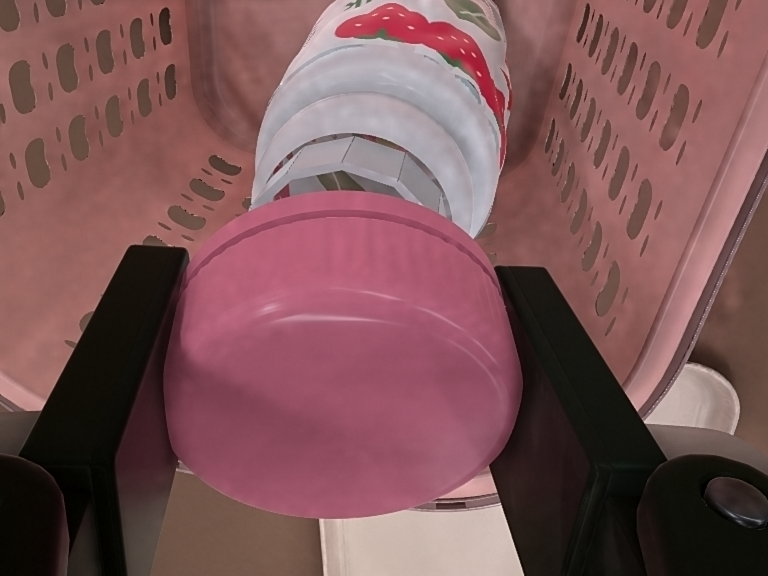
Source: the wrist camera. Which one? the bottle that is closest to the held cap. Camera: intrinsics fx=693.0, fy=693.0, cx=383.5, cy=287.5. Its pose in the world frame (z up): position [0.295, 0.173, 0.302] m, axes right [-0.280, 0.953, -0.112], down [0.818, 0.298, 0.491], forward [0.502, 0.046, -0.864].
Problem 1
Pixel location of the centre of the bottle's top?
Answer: (342, 263)
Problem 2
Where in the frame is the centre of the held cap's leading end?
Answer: (341, 324)
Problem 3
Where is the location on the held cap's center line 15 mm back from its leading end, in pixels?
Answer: (344, 422)
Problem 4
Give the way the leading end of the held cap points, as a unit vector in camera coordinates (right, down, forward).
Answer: [-0.06, -0.67, 0.74]
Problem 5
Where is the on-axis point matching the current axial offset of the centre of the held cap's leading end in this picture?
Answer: (307, 361)
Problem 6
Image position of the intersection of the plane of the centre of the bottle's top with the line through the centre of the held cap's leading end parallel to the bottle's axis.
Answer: (370, 232)
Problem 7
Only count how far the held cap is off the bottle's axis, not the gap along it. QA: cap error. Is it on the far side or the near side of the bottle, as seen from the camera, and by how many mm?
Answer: Near side, 7.0 mm
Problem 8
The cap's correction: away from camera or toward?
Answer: Away from the camera.
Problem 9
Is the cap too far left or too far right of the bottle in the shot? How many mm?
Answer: Right, 2.7 mm
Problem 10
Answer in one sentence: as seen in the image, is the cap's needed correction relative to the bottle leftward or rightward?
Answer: Its needed correction is leftward.
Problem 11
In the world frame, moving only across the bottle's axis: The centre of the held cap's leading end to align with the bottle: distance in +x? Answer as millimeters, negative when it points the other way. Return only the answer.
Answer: 7.0
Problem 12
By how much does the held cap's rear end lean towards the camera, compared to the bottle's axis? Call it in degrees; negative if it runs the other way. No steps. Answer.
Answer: -9
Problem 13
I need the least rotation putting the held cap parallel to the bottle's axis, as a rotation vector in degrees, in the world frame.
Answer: [13, -9, 0]
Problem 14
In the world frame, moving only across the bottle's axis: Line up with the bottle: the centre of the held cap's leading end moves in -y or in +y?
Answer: -y
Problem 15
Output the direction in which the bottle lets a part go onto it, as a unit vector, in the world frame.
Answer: [0.00, 0.00, -1.00]
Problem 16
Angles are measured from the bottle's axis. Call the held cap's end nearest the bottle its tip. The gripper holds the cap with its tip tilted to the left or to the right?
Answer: The tip is tilted to the left.
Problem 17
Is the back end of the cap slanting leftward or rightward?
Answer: It slants rightward.
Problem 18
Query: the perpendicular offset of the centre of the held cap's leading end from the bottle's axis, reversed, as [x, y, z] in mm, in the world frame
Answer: [7.0, -2.8, 0.0]
